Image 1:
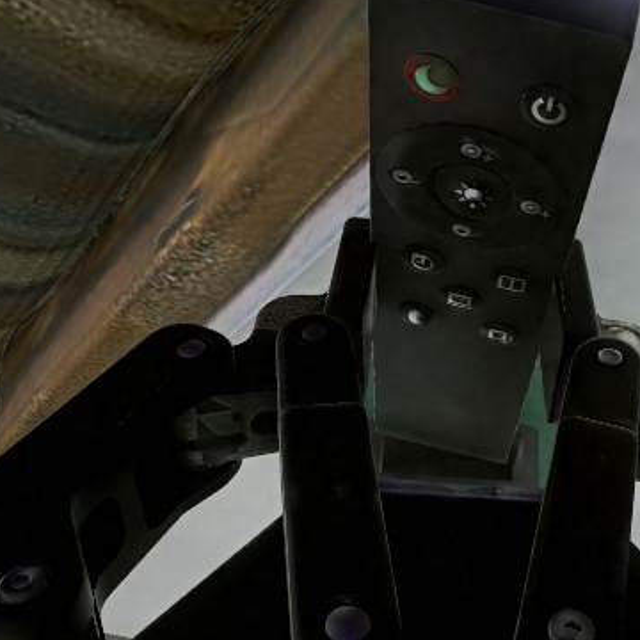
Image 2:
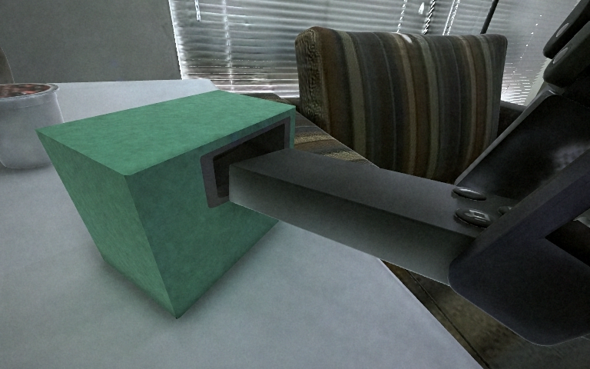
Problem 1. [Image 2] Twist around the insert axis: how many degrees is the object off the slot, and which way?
11°, clockwise

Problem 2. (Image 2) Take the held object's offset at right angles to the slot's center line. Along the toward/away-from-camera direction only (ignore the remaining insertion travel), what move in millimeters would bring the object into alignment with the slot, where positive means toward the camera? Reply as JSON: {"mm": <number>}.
{"mm": 5.7}

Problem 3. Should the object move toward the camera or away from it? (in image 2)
toward

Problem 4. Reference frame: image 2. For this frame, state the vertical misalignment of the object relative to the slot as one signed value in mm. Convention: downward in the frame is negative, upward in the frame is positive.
-4.3 mm

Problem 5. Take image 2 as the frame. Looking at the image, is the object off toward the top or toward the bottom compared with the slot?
It's off toward the bottom of the image.

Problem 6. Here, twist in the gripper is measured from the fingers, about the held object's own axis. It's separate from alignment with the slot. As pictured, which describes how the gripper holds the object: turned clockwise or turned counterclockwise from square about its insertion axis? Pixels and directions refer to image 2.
It's held turned clockwise from square.

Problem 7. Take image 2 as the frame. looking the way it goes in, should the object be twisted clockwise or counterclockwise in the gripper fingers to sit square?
counterclockwise

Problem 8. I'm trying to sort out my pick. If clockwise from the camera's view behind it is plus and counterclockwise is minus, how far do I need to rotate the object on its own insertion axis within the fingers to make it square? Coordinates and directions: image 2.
-11°

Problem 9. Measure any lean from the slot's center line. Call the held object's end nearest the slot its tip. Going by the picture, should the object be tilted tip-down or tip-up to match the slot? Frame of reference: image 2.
tip-up

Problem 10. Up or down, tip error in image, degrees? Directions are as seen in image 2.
Down 3°
